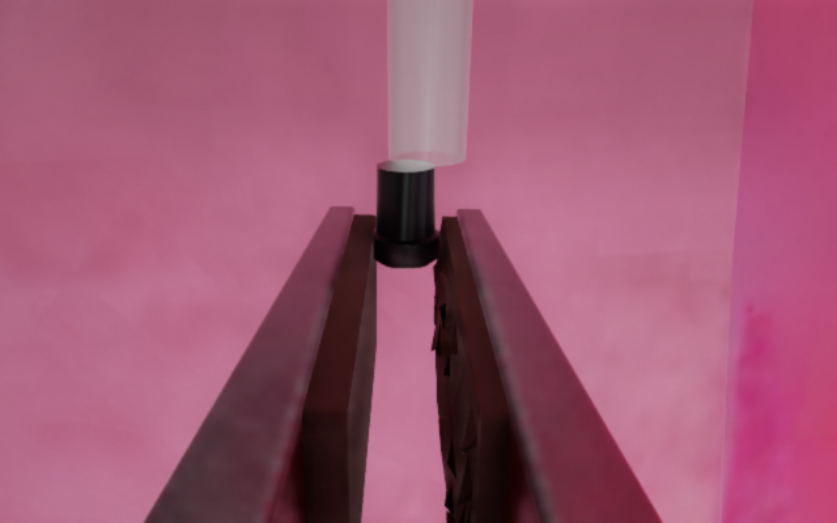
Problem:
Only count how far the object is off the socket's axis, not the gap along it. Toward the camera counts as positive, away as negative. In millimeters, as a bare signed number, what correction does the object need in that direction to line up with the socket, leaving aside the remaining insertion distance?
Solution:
-2.9

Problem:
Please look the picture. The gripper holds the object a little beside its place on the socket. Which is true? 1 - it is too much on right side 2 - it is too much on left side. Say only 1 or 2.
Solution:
2

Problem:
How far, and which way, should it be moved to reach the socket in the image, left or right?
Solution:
2.6 mm right

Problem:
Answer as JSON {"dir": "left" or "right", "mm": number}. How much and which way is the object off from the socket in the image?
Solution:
{"dir": "left", "mm": 2.6}
